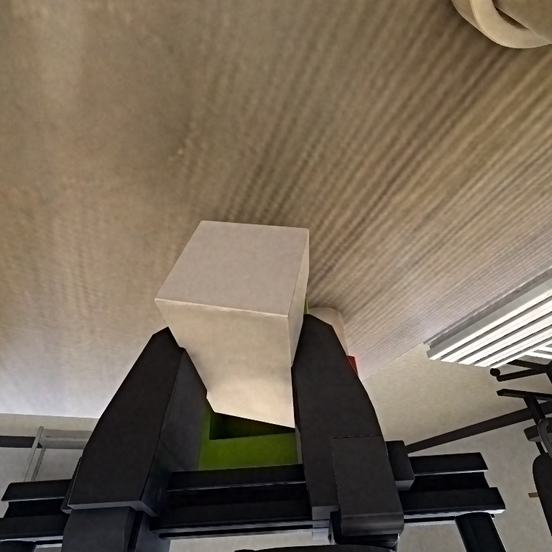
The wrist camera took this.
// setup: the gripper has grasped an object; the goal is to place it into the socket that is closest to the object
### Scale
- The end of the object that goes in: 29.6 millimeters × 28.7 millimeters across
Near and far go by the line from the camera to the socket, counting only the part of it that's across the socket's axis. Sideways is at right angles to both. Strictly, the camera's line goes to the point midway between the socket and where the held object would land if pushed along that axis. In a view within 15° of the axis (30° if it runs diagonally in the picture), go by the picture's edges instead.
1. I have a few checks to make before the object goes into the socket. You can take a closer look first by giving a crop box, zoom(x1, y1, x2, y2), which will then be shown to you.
zoom(90, 220, 360, 490)
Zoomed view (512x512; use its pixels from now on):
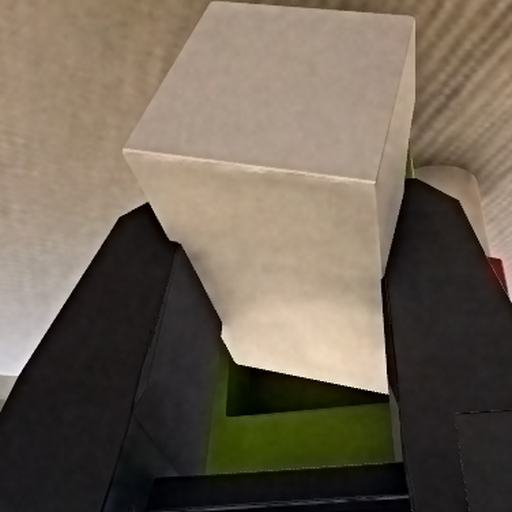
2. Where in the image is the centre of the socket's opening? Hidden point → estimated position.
[309, 324]
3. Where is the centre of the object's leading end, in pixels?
[330, 307]
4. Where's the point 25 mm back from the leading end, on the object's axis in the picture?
[315, 239]
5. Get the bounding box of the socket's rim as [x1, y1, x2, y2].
[225, 243, 396, 417]
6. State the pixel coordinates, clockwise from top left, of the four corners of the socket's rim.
[236, 259], [382, 243], [396, 401], [225, 417]
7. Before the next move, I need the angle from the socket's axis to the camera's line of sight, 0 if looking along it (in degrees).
22 degrees
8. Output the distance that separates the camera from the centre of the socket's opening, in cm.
13.3 cm
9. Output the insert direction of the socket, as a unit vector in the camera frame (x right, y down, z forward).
[0.15, 0.60, 0.79]
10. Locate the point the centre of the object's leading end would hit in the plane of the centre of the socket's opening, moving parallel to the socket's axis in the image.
[334, 315]
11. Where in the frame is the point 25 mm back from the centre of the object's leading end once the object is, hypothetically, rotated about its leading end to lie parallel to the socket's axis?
[303, 256]
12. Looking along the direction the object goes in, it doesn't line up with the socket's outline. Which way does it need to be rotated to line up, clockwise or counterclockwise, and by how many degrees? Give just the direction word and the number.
counterclockwise 15
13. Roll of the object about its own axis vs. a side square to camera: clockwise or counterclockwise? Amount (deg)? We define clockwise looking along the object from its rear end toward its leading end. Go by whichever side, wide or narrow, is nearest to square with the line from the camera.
clockwise, 25 degrees
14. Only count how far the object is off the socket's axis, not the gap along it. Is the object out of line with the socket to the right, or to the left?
right
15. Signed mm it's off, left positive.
-5.2 mm
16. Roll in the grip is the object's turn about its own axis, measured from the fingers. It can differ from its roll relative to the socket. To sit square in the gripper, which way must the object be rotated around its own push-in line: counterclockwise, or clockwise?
It must be rotated counterclockwise, by 15 degrees.
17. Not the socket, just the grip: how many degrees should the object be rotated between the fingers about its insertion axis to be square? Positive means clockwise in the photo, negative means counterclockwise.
-15°
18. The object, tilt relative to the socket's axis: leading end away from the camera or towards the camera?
towards
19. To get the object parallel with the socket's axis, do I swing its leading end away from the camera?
yes
